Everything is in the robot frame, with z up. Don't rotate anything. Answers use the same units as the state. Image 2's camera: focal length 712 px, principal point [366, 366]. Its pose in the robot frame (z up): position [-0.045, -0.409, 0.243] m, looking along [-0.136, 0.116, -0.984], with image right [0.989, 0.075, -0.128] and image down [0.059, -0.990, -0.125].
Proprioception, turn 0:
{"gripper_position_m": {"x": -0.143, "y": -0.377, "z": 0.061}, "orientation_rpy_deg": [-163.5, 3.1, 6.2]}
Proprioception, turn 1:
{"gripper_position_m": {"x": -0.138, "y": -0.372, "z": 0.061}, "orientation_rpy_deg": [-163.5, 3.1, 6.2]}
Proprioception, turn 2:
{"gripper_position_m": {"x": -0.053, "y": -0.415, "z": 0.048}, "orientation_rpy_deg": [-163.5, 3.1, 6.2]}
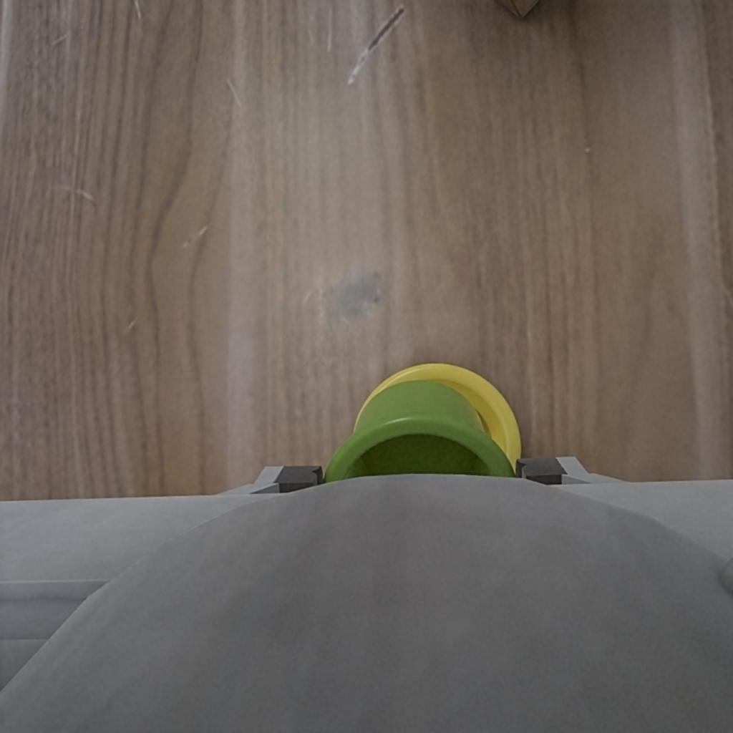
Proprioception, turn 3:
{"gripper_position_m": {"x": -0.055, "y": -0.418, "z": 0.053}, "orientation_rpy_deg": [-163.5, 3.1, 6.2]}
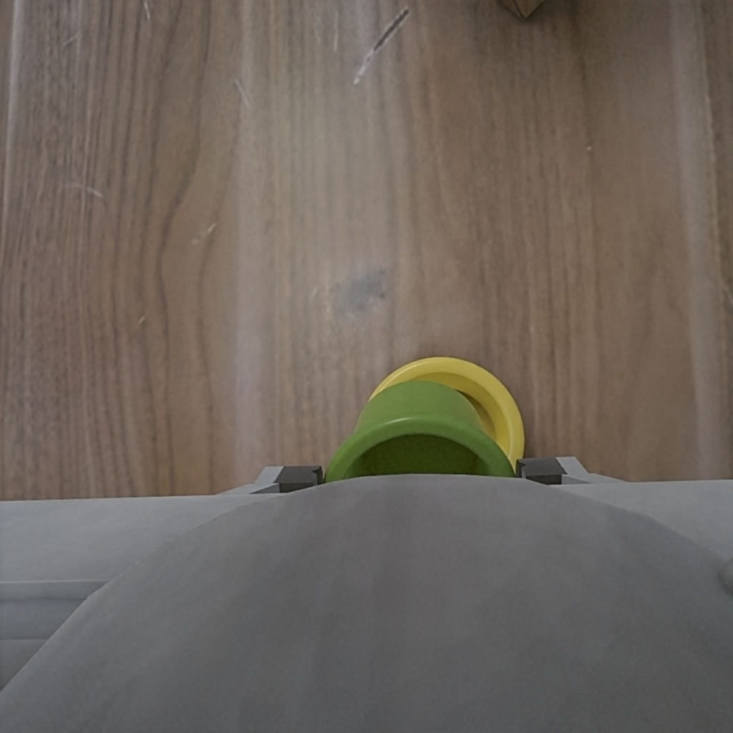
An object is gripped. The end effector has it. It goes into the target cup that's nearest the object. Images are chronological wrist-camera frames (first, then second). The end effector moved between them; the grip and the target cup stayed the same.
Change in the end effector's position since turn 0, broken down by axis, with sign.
{"x": 0.088, "y": -0.041, "z": -0.008}
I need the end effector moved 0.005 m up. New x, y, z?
{"x": -0.055, "y": -0.418, "z": 0.058}
